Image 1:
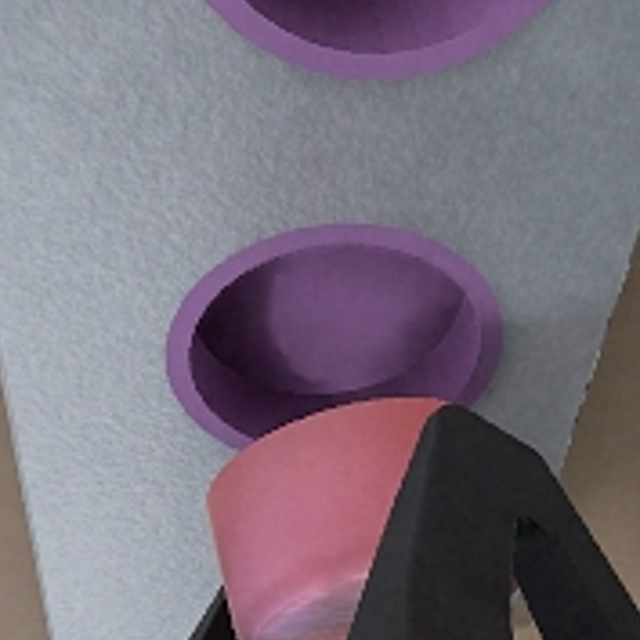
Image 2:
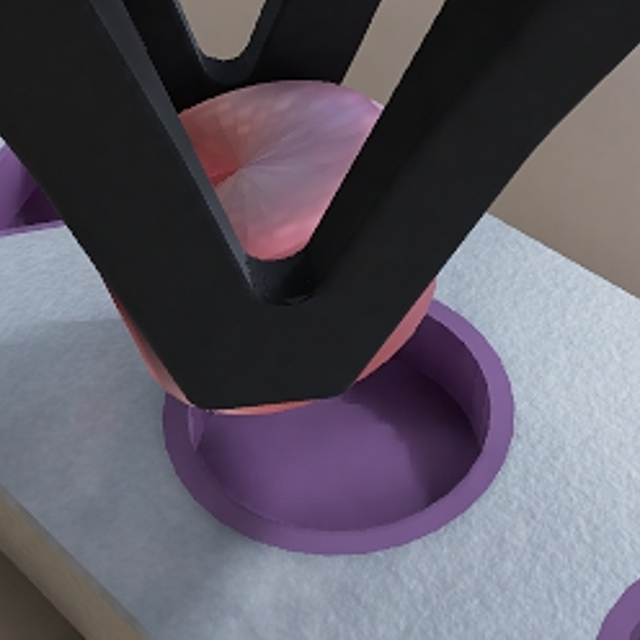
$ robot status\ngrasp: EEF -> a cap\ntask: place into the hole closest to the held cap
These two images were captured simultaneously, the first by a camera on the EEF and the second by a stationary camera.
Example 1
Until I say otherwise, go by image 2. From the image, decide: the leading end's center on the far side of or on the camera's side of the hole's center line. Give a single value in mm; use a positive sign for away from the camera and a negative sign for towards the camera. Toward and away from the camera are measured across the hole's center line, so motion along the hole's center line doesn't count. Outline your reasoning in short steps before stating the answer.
Image 2: leading end at (289, 292), hole at (340, 399)
Image 1: leading end at (348, 476), hole at (336, 357)
Let g be the gap along the axis, d the offset away from image 2's camera, and s the offset to the right in image 2
s ≈ -5.7 mm
In image 2 it looks 10.9 mm out along the axis: 0.65 g + 0.76 d + 0.03 s = 10.9
In image 1 it looks -0.6 mm across the axis (right is positive): -0.84 d - 0.55 s = -0.6
Solving: g = 11.8 mm, d = 4.4 mm
Answer: +4.4

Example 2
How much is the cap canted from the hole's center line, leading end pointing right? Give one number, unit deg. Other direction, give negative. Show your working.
Leading end at (289, 292)
10 mm back along its center line: (261, 221)
If it were straight, that would be at (288, 220)
The difference has a component of 26.6 px left
At about 10.0 px/mm, that's 26.6 / 10.0 = 2.7 mm
Its tail end leans asin(2.7 / 10) = 16° that way, so its leading end points right
Answer: +16
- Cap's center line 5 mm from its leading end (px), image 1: (360, 515)
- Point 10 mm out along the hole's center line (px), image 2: (342, 335)
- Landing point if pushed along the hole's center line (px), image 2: (290, 368)
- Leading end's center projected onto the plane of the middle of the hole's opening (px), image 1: (337, 401)
